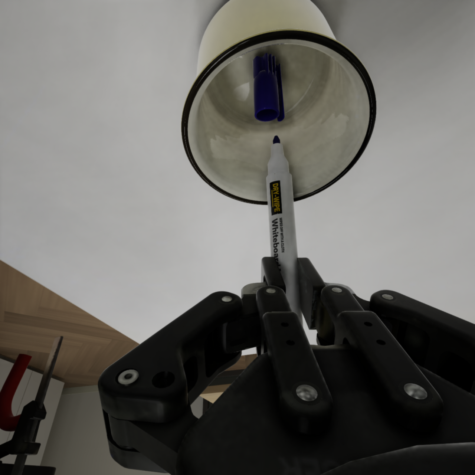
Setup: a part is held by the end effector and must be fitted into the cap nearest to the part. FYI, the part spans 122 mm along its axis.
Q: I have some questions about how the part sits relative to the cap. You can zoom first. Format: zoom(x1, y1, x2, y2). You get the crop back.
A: zoom(230, 80, 330, 180)
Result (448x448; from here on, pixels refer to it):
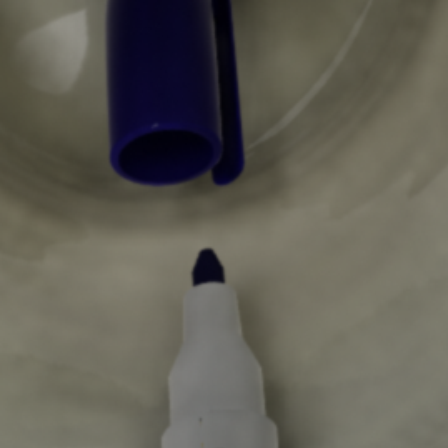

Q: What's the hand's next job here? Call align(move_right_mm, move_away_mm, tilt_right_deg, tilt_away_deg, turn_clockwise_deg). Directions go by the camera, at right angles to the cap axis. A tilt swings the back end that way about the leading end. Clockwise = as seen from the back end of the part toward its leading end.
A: align(-4.9, -2.3, 0, 7, 0)
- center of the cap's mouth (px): (165, 156)
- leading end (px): (206, 249)
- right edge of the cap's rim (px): (213, 151)
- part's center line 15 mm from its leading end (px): (213, 345)
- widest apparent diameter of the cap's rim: 96 px
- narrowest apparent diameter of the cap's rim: 52 px
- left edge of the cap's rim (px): (118, 161)
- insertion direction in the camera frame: [-0.03, -0.99, 0.17]
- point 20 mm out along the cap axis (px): (172, 291)
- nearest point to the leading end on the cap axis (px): (170, 244)
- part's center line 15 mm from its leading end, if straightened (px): (212, 351)
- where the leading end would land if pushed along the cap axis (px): (201, 161)
